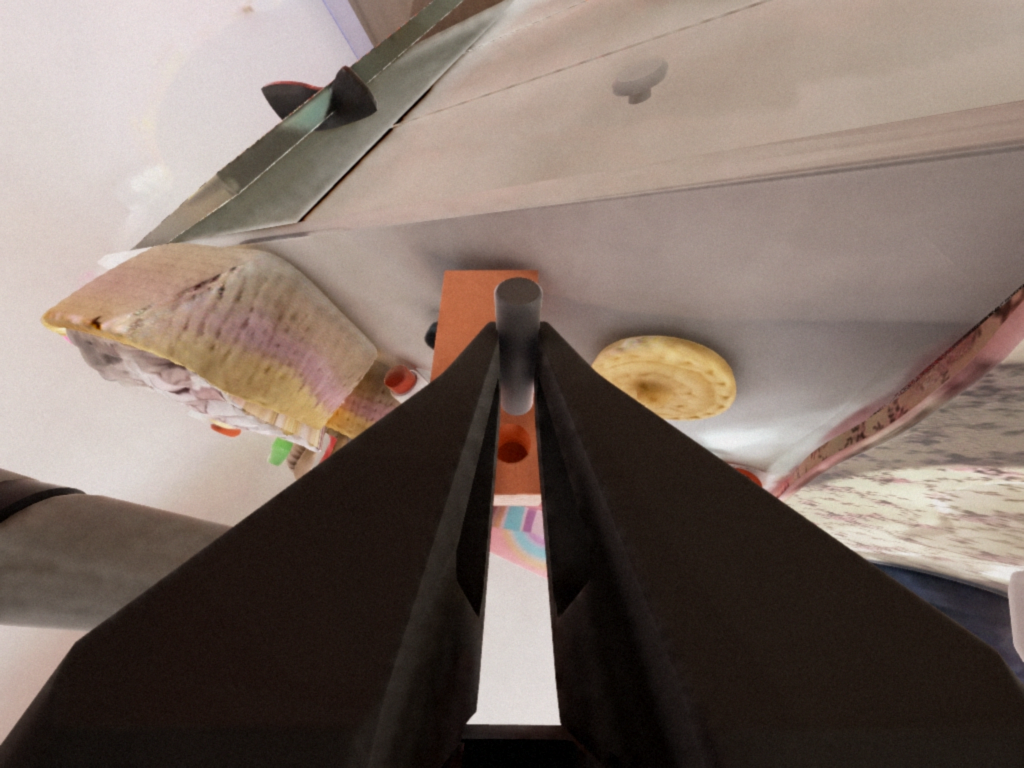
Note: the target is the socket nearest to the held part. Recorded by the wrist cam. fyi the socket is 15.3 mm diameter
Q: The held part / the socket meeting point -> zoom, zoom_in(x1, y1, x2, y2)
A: zoom_in(430, 300, 620, 490)
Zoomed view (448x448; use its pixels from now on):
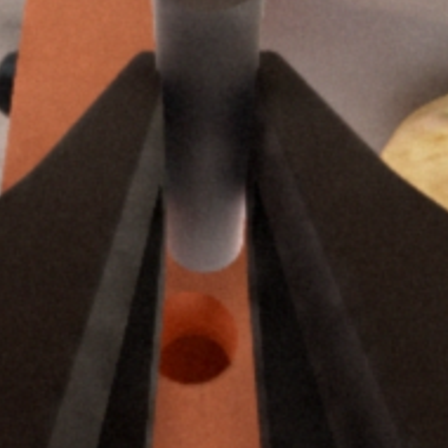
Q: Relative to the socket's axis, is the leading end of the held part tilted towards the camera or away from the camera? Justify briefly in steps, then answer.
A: Leading end at (203, 245)
30 mm back along its center line: (206, 92)
If it were straight, that would be at (203, 134)
The difference has a component of 44.5 px away from the camera
At about 8.35 px/mm, that's 44.5 / 8.35 = 5.3 mm
Its back end leans asin(5.3 / 30) = 10° that way, so its leading end points towards the camera
=> Towards
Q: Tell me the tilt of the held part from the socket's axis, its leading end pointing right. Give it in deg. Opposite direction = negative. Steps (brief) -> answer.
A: Leading end at (203, 245)
30 mm back along its center line: (206, 92)
If it were straight, that would be at (203, 134)
The difference has a component of 4.4 px right
At about 9.78 px/mm, that's 4.4 / 9.78 = 0.4 mm
Its back end leans asin(0.4 / 30) = 1° that way, so its leading end points left
=> -1
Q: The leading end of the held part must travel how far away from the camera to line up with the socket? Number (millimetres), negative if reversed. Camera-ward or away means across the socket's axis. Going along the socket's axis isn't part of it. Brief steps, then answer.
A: Leading end at (203, 245), socket at (190, 337)
Gap along the axis ≈ 23.9 mm
Pushed straight in, it lands at (204, 299)
Its miss has a component of 37.2 px away from the camera
Scale that way ≈ 5.94 px/mm
Offset = 37.2 / 5.94 = 6.3 mm
=> -6.3
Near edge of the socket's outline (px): (192, 385)
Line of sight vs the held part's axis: 32°
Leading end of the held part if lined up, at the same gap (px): (188, 289)
